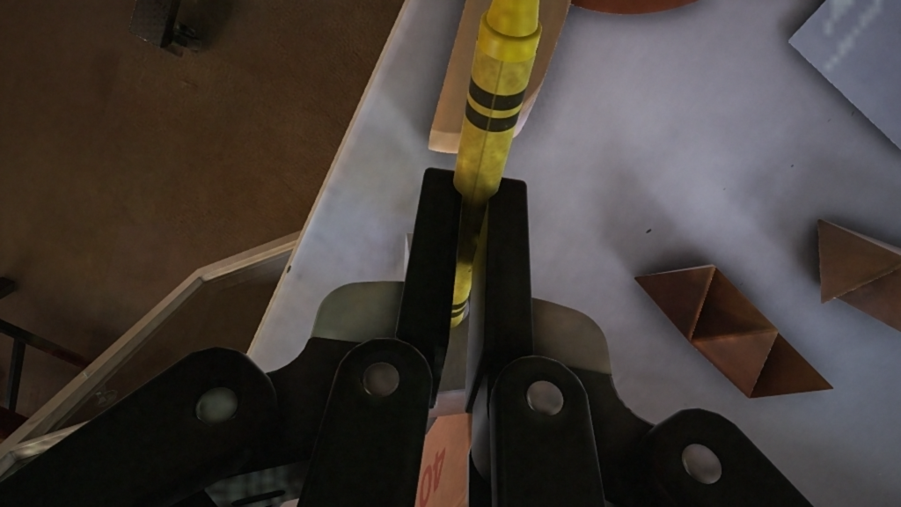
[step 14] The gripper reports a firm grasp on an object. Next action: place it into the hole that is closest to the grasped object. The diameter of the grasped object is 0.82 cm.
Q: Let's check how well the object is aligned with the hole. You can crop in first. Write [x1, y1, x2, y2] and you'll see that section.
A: [370, 260, 510, 400]
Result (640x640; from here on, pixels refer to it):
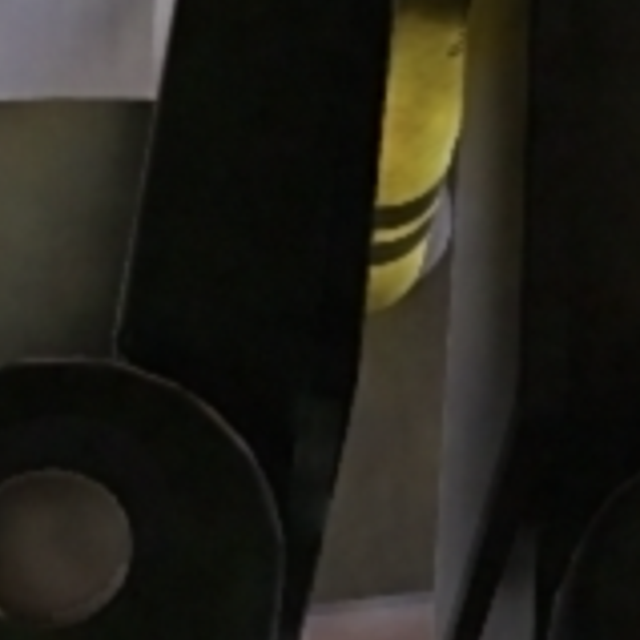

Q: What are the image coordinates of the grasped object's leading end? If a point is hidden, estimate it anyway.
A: [349, 251]

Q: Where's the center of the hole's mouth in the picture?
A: [361, 210]

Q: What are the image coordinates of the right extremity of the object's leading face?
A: [419, 268]

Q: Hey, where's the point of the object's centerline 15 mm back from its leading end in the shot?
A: [379, 115]

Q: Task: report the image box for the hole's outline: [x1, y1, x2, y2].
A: [271, 128, 452, 295]

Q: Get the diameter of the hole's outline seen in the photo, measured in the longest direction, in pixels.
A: 182 px

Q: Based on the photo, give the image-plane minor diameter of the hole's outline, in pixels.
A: 165 px

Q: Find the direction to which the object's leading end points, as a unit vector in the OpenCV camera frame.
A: [-0.11, 0.56, 0.82]

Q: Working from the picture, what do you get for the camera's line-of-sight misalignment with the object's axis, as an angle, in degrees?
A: 28.1°

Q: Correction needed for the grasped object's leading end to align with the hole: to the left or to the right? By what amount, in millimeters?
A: right, 0.1 mm

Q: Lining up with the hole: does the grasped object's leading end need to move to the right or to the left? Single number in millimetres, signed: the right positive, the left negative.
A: 0.1

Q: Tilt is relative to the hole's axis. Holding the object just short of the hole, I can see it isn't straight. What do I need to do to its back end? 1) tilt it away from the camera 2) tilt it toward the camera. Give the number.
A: 2

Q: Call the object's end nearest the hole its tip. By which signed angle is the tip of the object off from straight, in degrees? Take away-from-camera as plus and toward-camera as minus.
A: -4.2°

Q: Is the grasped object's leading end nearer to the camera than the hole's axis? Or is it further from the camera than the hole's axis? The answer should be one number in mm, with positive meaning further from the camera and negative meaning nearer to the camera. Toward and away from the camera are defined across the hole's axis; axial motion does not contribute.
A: -3.2

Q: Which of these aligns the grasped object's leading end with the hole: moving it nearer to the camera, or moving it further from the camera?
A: further
